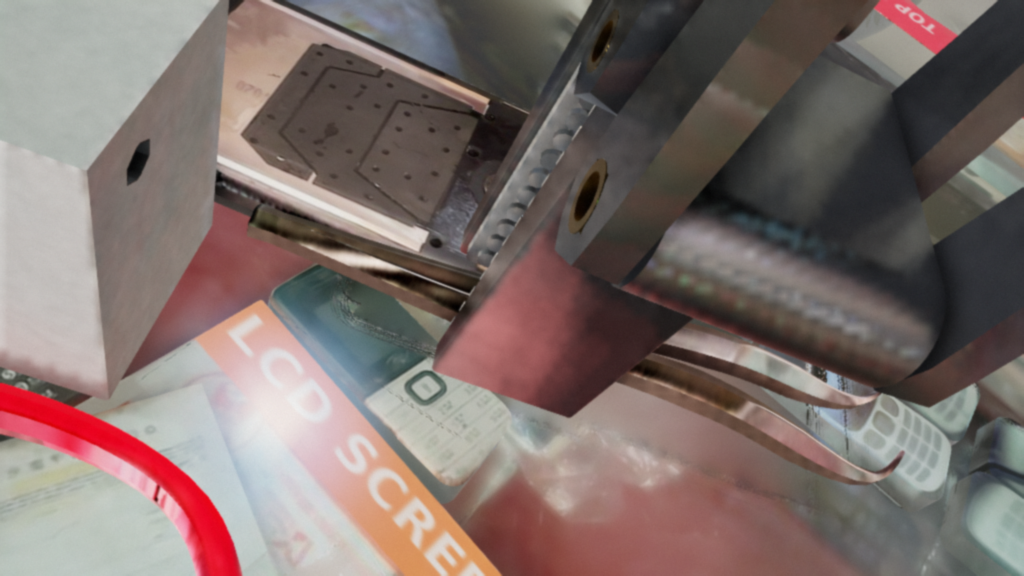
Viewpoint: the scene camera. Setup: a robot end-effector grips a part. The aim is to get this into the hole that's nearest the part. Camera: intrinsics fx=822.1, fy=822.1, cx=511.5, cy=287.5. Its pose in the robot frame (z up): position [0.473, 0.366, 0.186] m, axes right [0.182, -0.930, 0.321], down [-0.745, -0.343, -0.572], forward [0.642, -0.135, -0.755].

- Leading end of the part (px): (252, 218)
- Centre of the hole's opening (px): (138, 161)
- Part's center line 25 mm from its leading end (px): (408, 273)
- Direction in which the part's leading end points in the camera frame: [-0.93, -0.33, -0.15]
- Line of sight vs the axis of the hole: 72.4 deg
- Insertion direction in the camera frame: [-0.93, -0.34, -0.14]
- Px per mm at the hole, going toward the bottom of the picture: 6.5
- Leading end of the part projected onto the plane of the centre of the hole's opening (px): (123, 172)
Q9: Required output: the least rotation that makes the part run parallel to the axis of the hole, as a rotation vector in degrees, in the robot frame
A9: [0, 0, -1]
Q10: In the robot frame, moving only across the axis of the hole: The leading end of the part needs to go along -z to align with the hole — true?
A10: Yes
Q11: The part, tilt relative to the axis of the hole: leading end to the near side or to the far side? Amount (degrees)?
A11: 0.9 deg to the near side
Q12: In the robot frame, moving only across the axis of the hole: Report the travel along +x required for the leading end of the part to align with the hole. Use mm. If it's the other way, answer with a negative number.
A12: 4.9
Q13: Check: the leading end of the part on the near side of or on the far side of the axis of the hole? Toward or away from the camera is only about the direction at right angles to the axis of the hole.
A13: Near side
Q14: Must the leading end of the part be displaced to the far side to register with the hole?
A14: Yes
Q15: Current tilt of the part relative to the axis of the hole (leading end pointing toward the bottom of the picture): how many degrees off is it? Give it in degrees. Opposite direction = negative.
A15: 0.5
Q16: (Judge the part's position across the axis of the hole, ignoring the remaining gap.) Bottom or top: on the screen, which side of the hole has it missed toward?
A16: bottom
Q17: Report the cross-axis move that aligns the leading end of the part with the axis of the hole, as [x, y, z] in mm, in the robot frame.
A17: [4.9, 0.0, -2.3]
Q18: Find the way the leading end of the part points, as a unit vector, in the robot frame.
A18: [-0.02, 1.00, 0.01]
